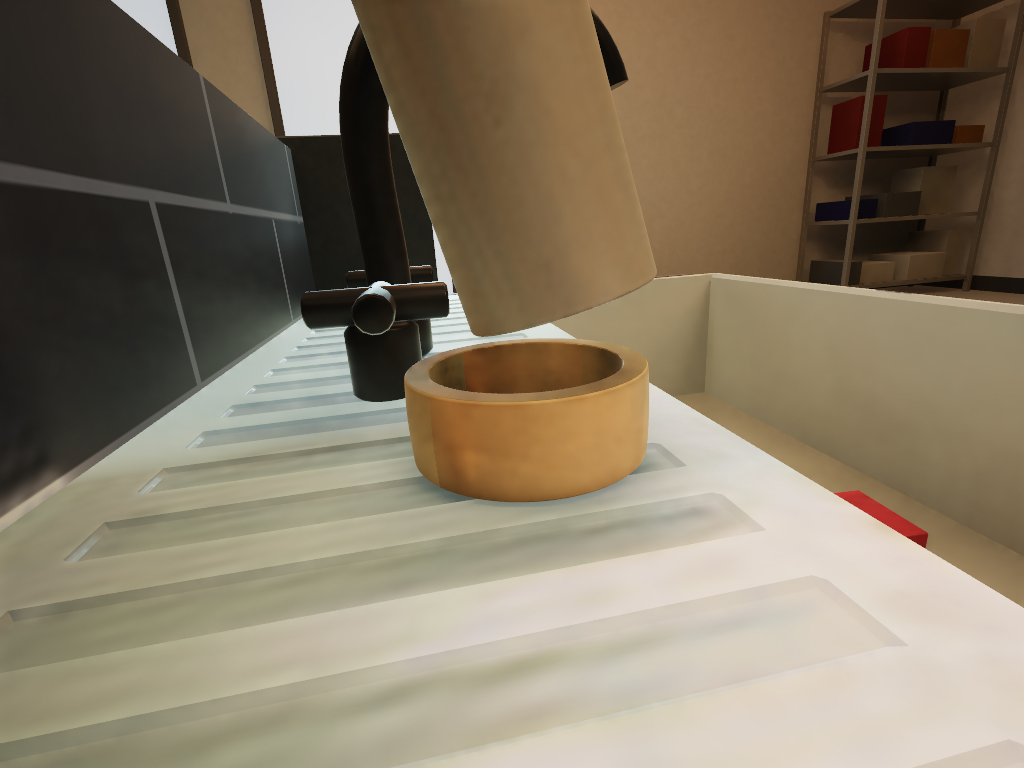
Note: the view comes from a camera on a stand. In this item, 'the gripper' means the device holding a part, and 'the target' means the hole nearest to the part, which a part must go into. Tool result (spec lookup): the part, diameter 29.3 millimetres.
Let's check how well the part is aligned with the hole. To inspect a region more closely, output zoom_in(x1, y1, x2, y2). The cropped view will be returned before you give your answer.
zoom_in(310, 0, 880, 570)
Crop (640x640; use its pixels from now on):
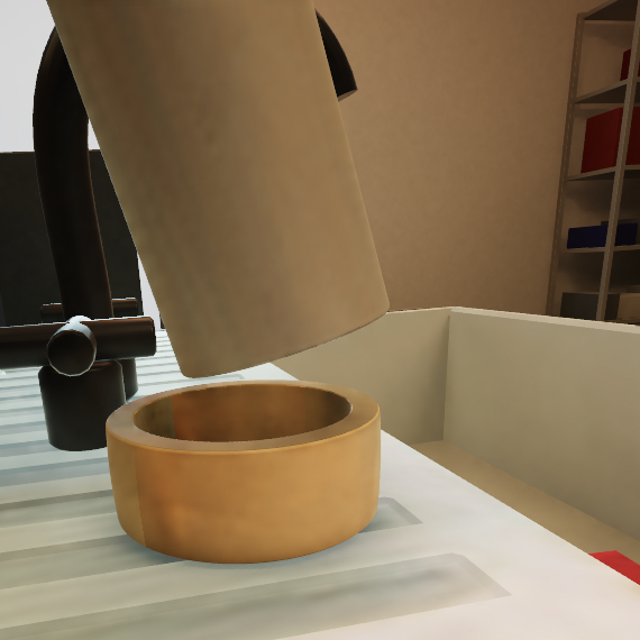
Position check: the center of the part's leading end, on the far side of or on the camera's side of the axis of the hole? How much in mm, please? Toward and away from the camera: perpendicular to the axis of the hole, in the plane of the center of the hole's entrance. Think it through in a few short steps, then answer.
Bottom at (283, 341), hole at (241, 407)
Gap along the axis ≈ 10.2 mm
Pushed straight in, it lands at (285, 412)
Its miss has a component of 7.4 px towards the camera
Scale that way ≈ 1.75 px/mm
Offset = 7.4 / 1.75 = 4.2 mm
Answer: Camera's side, 4.2 mm
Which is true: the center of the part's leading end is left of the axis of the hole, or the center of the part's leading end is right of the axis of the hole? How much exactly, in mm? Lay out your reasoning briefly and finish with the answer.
Bottom at (283, 341), hole at (241, 407)
Gap along the axis ≈ 10.2 mm
Pushed straight in, it lands at (285, 412)
Its miss has a component of 43.8 px right
Scale that way ≈ 6.8 px/mm
Offset = 43.8 / 6.8 = 6.4 mm
Answer: Right, 6.4 mm
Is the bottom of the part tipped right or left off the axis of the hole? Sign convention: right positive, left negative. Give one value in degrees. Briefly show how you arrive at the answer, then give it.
Bottom at (283, 341)
30 mm back along its center line: (211, 111)
If it were straight, that would be at (275, 95)
The difference has a component of 63.9 px left
At about 8.14 px/mm, that's 63.9 / 8.14 = 7.9 mm
Its top leans asin(7.9 / 30) = 15° that way, so its bottom points right
Answer: 15
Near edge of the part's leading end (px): (288, 357)
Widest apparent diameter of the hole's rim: 218 px
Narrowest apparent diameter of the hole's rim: 56 px
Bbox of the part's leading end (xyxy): [182, 306, 390, 379]
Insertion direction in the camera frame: [0.06, 0.95, 0.29]
